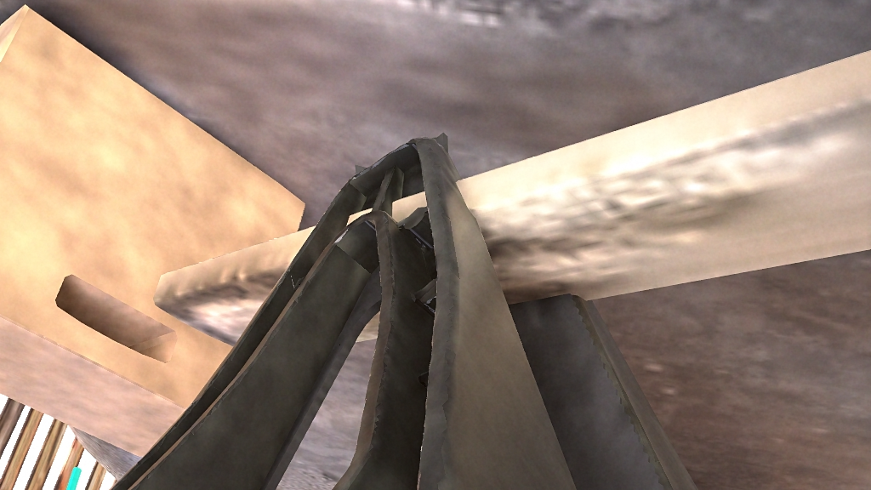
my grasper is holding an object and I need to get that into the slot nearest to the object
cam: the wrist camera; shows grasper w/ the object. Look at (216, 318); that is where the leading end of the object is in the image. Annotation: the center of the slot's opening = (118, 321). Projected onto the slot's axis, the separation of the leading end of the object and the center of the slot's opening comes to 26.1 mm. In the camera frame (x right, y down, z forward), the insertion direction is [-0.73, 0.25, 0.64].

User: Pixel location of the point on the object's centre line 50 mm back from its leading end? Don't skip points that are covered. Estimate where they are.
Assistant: (450, 262)
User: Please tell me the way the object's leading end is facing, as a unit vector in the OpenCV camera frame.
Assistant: [-0.70, 0.18, 0.69]
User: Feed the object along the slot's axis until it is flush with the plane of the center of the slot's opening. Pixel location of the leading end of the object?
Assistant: (124, 349)
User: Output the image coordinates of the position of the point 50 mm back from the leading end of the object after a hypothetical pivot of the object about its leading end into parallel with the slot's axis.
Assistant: (462, 234)
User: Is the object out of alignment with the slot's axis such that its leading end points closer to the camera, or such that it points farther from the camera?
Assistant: Farther
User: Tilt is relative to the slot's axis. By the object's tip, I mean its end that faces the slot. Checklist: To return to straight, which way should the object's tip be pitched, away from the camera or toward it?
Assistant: The tip should be pitched 4° toward the camera.
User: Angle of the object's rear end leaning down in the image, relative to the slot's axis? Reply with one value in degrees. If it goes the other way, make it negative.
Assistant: 3
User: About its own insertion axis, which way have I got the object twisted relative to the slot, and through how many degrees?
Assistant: Counterclockwise, through 3 degrees.
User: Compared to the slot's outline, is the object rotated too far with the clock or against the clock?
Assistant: against
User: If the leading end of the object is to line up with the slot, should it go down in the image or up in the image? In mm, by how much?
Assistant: Up, 5 mm
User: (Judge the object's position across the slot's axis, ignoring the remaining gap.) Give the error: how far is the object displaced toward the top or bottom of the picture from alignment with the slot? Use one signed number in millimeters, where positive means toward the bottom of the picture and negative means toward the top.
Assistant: +5 mm
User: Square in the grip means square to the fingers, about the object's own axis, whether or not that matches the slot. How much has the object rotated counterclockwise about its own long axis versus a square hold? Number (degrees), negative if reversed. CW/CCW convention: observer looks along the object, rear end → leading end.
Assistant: 8
